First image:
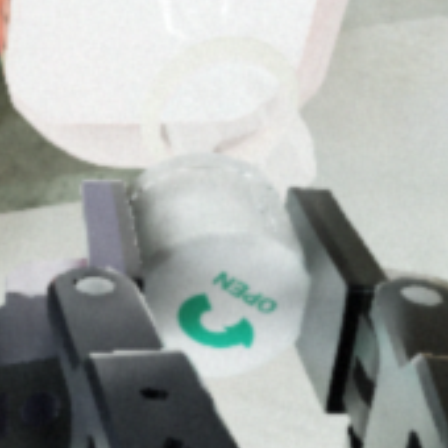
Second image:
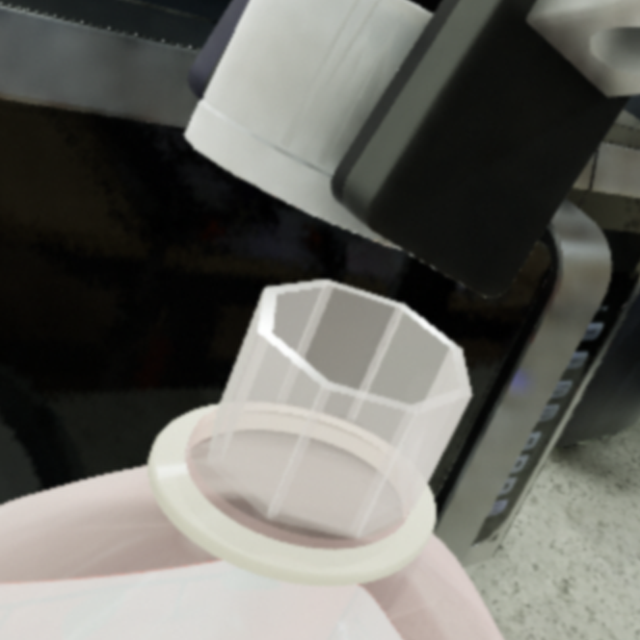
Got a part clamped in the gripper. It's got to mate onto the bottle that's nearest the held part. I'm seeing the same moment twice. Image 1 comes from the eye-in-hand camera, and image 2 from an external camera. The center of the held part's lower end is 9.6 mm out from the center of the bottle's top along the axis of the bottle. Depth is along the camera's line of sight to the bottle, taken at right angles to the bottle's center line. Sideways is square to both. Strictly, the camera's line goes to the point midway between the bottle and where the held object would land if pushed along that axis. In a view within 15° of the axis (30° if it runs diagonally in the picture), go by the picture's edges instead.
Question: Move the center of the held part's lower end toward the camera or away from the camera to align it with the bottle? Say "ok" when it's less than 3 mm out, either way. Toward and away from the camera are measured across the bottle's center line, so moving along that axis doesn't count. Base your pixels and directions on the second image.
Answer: Toward
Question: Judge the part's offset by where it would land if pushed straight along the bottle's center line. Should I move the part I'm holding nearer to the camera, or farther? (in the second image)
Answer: I should move it nearer.
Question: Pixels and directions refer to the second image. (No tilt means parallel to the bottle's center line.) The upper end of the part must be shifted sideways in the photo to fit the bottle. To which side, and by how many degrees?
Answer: Left, 2°
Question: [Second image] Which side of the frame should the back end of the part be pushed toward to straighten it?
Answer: Left
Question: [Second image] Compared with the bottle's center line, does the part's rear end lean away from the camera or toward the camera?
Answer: Away
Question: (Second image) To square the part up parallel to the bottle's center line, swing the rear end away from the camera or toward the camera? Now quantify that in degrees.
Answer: Toward, 12 degrees
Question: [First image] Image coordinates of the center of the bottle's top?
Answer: (252,176)
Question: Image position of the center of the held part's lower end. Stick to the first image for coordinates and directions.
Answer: (195,228)
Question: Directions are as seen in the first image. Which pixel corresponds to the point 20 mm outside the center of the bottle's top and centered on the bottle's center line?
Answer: (286,251)
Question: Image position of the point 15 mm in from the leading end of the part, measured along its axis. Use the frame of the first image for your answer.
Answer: (207,279)
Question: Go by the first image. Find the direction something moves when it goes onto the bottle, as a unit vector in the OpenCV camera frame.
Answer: [-0.14, -0.65, 0.74]
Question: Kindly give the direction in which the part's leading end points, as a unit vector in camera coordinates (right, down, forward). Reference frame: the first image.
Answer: [-0.01, -0.53, 0.85]
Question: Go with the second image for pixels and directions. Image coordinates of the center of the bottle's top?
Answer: (368,341)
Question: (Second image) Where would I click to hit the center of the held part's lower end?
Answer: (325,204)
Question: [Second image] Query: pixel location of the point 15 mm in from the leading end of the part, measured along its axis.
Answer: (382,81)
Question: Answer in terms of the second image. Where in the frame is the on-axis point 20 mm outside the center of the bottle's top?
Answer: (440,180)
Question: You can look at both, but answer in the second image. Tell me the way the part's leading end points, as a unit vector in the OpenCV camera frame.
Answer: [-0.46, 0.88, 0.16]
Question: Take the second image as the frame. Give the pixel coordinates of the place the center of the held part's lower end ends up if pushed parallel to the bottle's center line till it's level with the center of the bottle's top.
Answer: (296,276)
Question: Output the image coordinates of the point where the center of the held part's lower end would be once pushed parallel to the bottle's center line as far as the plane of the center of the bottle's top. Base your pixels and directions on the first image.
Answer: (183,193)
